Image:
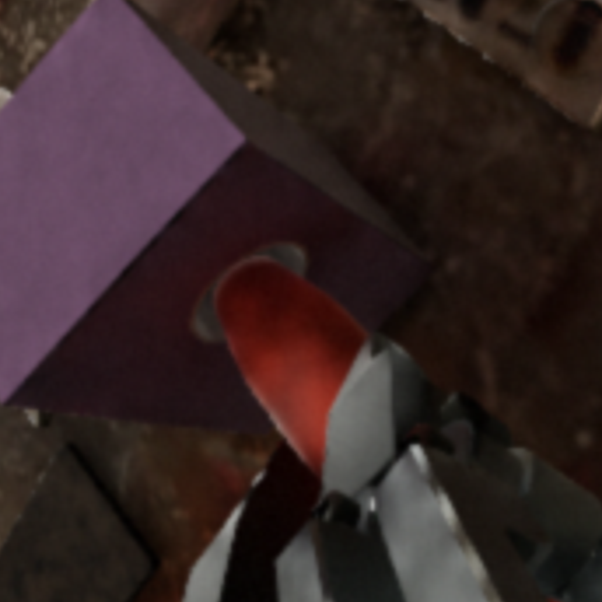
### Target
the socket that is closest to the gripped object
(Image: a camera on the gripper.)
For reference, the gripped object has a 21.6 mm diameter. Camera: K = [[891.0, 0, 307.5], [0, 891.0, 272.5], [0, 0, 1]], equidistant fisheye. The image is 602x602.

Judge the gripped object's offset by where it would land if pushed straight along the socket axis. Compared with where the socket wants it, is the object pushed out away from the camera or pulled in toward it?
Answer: Pulled in
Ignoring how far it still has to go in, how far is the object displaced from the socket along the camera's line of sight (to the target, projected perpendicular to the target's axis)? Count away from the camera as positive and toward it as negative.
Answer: -5 mm
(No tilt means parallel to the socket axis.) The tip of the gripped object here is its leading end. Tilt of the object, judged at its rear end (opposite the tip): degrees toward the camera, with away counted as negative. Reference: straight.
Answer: 3°
